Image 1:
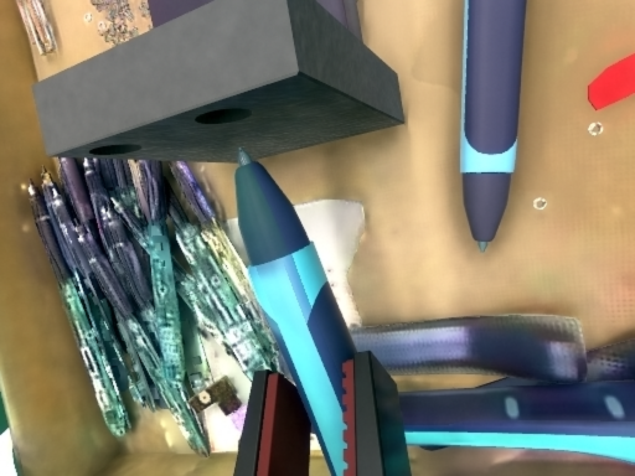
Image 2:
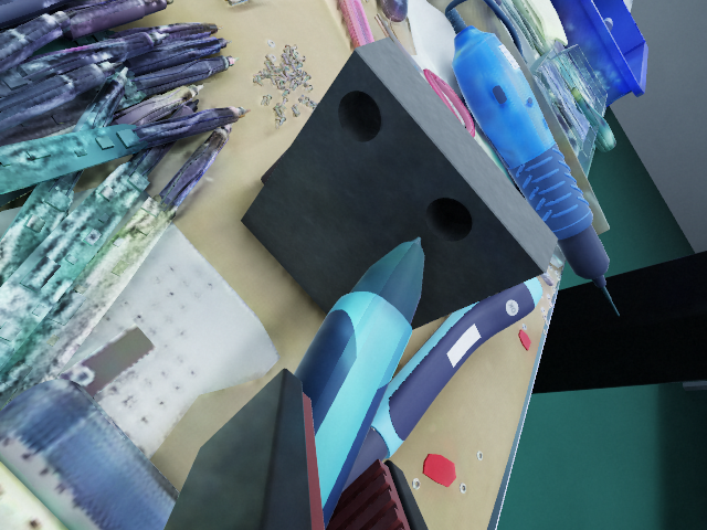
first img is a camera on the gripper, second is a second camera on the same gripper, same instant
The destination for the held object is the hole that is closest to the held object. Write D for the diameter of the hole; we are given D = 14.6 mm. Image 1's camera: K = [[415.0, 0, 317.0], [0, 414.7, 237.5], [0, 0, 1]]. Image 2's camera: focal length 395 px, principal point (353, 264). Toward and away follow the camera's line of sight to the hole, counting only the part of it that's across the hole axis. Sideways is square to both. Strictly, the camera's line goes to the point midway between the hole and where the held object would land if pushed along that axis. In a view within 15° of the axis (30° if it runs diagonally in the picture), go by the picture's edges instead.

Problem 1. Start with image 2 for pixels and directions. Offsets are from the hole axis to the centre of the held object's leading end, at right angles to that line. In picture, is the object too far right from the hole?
No
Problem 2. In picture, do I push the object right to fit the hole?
Yes
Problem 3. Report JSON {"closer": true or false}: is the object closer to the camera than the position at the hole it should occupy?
{"closer": false}
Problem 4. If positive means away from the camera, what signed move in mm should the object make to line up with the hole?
-6 mm
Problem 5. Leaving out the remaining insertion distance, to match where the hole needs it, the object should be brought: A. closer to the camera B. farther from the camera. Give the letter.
A
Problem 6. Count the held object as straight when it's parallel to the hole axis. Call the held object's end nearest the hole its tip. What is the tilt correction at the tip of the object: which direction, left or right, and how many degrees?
Right, 6.3°
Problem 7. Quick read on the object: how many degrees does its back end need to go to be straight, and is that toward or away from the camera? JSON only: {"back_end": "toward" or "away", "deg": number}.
{"back_end": "toward", "deg": 7.5}
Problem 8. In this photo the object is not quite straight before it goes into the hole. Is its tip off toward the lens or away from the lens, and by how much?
Toward the lens, 7.5°
